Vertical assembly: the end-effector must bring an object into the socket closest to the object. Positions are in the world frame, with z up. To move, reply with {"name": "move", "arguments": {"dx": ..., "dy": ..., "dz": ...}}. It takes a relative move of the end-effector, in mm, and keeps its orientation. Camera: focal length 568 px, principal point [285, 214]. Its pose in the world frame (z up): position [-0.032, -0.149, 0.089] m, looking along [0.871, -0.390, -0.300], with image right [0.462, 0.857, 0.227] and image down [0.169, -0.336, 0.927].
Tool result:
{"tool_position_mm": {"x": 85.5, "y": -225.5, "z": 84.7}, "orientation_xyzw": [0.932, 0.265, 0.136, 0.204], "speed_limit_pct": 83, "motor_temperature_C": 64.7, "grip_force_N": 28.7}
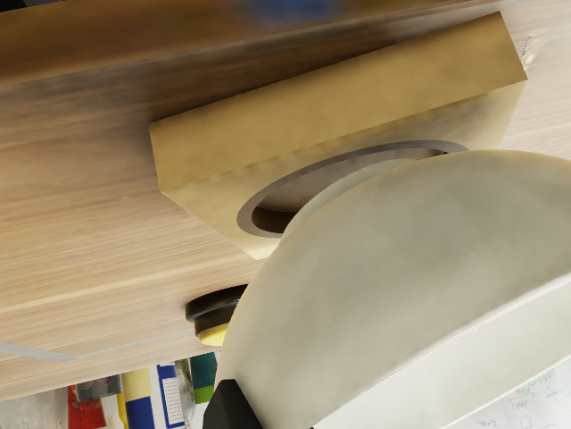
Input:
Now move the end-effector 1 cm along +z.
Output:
{"name": "move", "arguments": {"dx": 0.0, "dy": 0.0, "dz": 10.0}}
